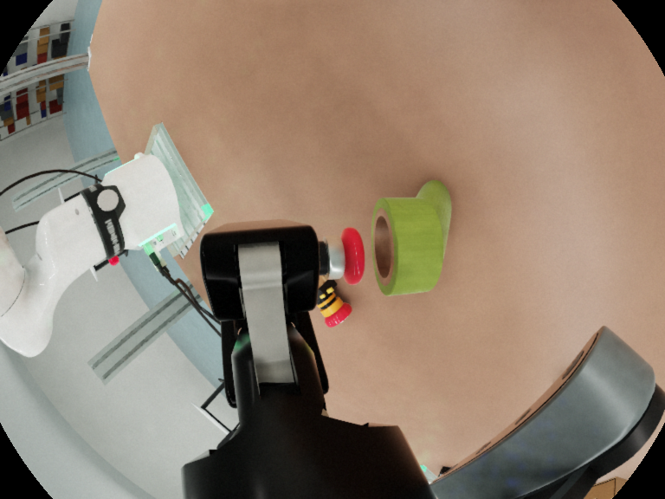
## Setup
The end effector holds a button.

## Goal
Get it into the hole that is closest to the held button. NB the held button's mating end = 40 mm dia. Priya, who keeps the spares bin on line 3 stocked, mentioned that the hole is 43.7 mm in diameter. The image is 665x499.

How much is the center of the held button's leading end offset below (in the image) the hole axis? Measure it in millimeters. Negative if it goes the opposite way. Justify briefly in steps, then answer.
Leading end at (357, 255), hole at (382, 247)
Gap along the axis ≈ 17.1 mm
Pushed straight in, it lands at (381, 254)
Its miss has a component of 6.9 px toward the bottom of the picture
Scale that way ≈ 1.42 px/mm
Offset = 6.9 / 1.42 = 4.9 mm
Final answer: +4.9
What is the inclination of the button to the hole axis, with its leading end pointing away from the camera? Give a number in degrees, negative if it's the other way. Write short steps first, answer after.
If it were straight, the button would be seen about 81° from end-on
It's seen about 72° from end-on
Its tail end leans 81 - 72 = 9° nearer to the camera, so its leading end points further from the camera
Final answer: +9
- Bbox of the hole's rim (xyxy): [374, 215, 391, 278]
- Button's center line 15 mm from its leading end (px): (336, 257)
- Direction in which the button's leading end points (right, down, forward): [0.97, -0.06, 0.22]
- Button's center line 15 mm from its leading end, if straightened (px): (336, 256)
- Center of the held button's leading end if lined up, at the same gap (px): (357, 248)
